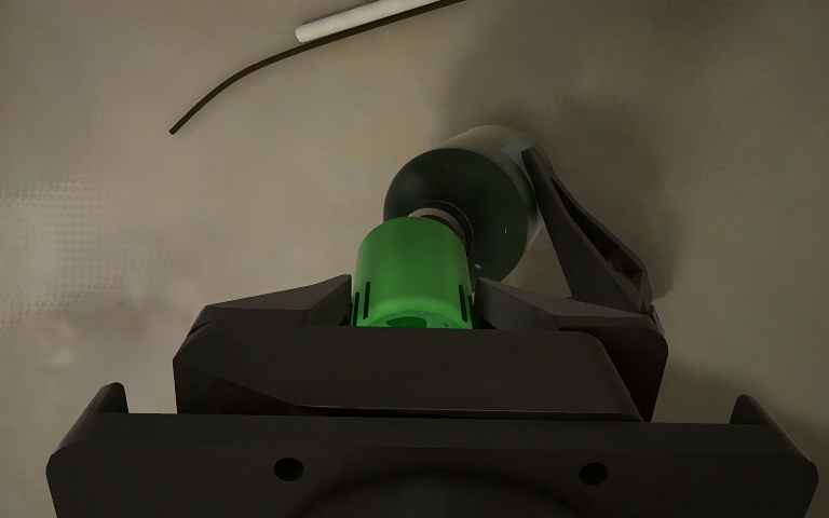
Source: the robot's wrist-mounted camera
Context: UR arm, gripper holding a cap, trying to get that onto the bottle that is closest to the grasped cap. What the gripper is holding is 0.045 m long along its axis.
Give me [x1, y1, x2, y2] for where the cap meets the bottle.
[320, 140, 530, 350]
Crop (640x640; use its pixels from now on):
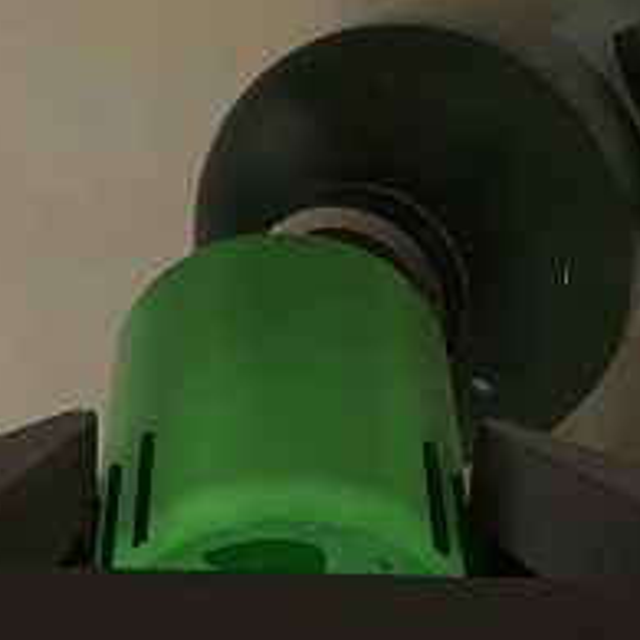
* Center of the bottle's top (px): (338, 313)
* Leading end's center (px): (280, 374)
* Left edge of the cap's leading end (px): (114, 389)
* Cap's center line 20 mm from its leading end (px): (281, 489)
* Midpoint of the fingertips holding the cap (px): (284, 477)
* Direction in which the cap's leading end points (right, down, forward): [-0.01, -0.57, 0.82]
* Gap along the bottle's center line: 0.0201 m
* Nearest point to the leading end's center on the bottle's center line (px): (279, 367)
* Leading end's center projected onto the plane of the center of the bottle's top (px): (339, 320)
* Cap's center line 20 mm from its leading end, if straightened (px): (210, 437)
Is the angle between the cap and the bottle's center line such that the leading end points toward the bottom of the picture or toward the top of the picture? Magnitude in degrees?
15.7° up
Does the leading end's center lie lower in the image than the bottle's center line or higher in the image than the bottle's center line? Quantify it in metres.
0.0008 m lower
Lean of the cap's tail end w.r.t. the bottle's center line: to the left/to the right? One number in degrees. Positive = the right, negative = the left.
20.1
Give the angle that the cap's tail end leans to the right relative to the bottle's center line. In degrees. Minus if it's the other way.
20.1
